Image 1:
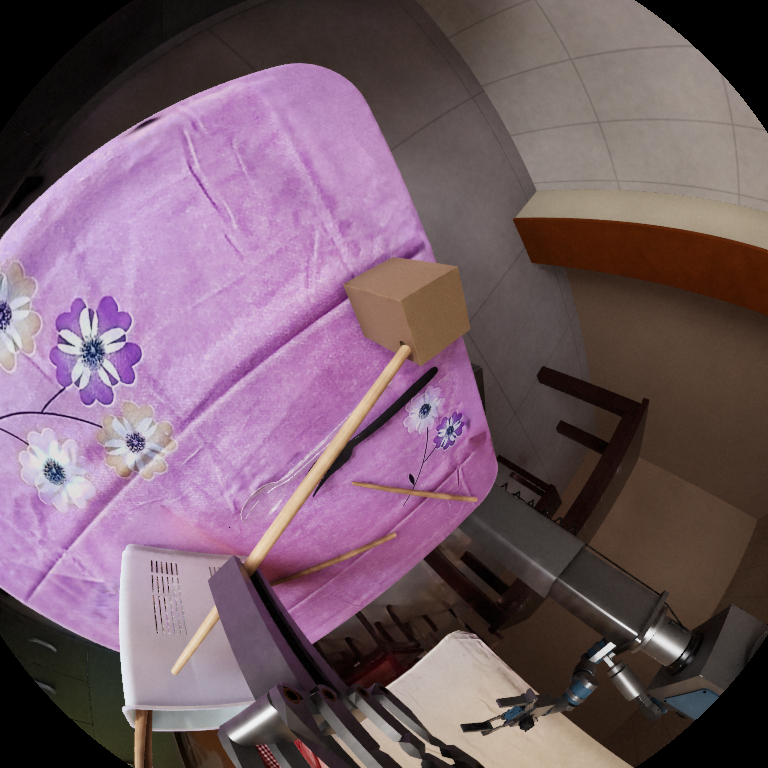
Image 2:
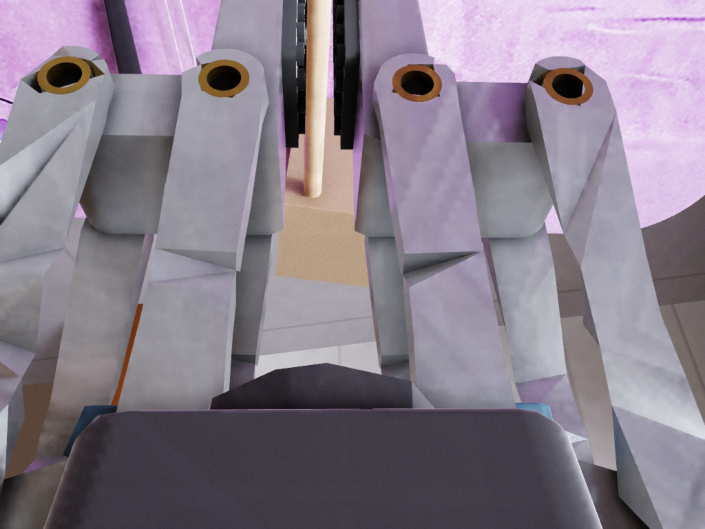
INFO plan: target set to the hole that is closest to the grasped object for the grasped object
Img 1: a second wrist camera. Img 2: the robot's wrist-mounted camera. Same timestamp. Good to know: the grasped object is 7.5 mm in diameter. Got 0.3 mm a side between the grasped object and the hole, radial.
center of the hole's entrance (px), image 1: (403, 345)
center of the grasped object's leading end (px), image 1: (406, 348)
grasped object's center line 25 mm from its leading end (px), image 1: (388, 373)
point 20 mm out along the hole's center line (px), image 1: (381, 361)
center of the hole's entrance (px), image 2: (312, 183)
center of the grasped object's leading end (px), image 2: (312, 190)
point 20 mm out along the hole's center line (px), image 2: (317, 150)
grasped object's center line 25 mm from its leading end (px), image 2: (313, 166)
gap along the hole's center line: 1.2 mm
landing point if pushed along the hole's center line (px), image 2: (312, 192)
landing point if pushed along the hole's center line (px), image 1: (408, 347)
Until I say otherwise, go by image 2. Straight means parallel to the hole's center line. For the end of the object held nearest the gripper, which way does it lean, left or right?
left
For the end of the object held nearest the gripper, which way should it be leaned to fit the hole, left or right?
right
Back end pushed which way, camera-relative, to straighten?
Away from the camera.
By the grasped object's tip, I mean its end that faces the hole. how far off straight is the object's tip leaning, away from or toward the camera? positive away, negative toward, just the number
+22°
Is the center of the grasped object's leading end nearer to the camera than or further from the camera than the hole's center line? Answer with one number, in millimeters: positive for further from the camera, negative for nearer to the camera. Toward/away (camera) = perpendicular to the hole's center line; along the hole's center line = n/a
-5.1
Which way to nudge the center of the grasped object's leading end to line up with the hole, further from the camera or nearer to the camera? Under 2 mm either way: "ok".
further
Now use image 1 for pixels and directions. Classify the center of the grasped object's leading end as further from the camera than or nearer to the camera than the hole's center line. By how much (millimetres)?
4.3 mm nearer
